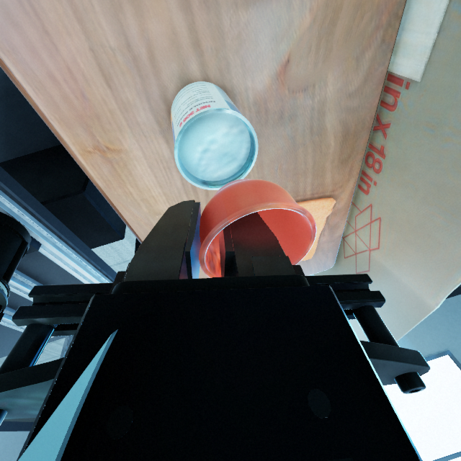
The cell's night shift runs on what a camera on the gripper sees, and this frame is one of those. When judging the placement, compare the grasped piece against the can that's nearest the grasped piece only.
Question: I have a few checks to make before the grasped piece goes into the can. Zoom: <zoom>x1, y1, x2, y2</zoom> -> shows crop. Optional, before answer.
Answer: <zoom>50, 50, 320, 320</zoom>
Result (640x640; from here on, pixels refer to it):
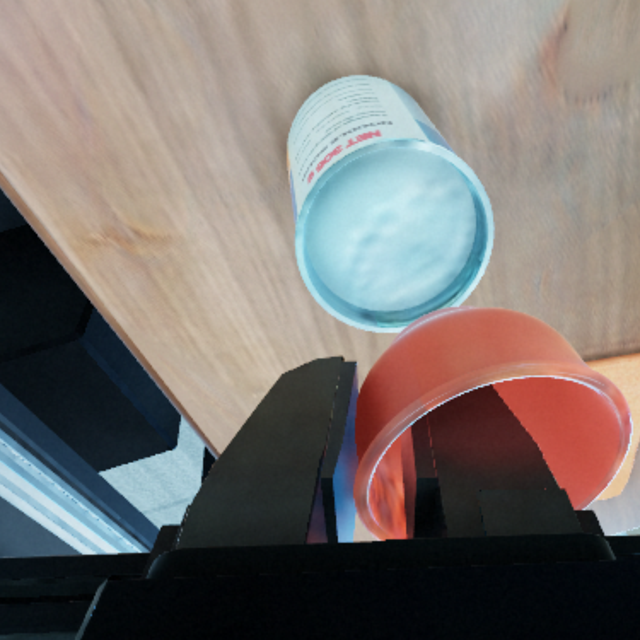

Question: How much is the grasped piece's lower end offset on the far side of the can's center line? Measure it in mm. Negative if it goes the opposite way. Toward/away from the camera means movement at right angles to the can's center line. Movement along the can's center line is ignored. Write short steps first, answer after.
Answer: Leading end at (448, 363), can at (398, 249)
Gap along the axis ≈ 74.9 mm
Pushed straight in, it lands at (385, 211)
Its miss has a component of 39.7 px towards the camera
Scale that way ≈ 3.07 px/mm
Offset = 39.7 / 3.07 = 12.9 mm
Answer: -12.9

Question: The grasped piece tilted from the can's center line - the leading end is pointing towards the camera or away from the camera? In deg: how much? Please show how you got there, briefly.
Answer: If it were straight, the grasped piece would be seen about 41° from end-on
It's seen about 41° from end-on
Its tail end leans 41 - 41 = 0°
Answer: 0°

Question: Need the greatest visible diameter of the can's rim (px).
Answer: 189

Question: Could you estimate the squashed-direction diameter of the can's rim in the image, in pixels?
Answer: 174

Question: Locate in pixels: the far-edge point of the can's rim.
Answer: (427, 320)

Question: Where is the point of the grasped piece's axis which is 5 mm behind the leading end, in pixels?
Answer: (454, 378)

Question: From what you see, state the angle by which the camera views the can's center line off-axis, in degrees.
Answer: 28

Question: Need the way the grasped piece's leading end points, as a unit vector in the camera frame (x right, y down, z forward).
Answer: [-0.23, -0.69, 0.69]

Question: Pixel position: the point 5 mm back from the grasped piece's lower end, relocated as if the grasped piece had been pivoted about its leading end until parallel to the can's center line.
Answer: (454, 378)
